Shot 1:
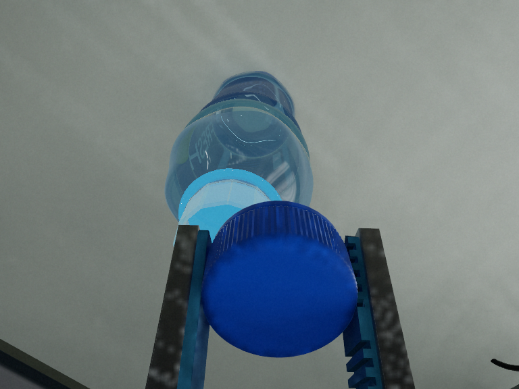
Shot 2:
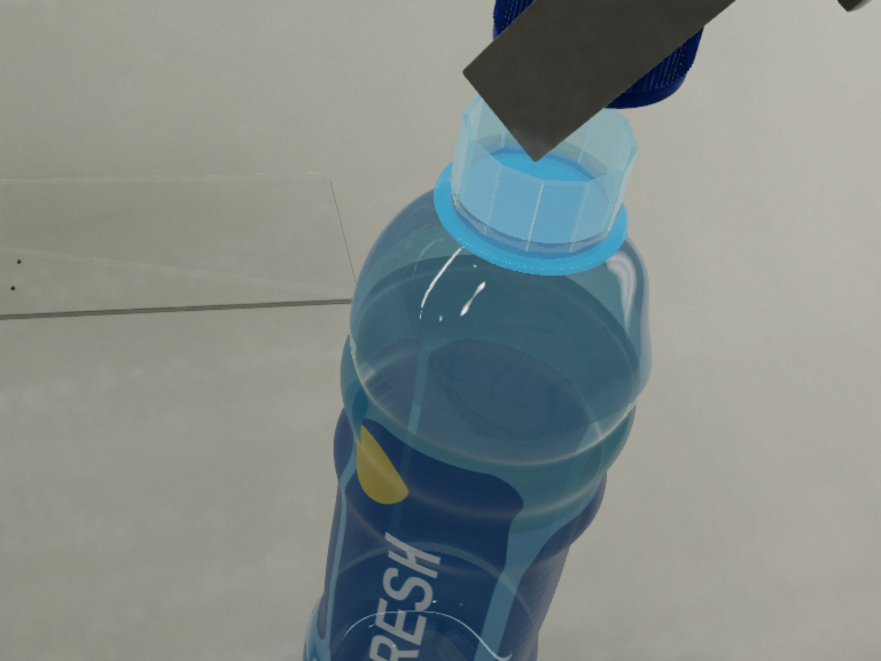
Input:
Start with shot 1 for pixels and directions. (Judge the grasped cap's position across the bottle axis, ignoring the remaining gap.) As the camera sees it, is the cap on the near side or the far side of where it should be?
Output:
the near side
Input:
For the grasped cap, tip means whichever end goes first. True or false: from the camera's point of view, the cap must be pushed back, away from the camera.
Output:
True
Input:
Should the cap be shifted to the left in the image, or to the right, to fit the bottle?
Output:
It should be shifted to the left.
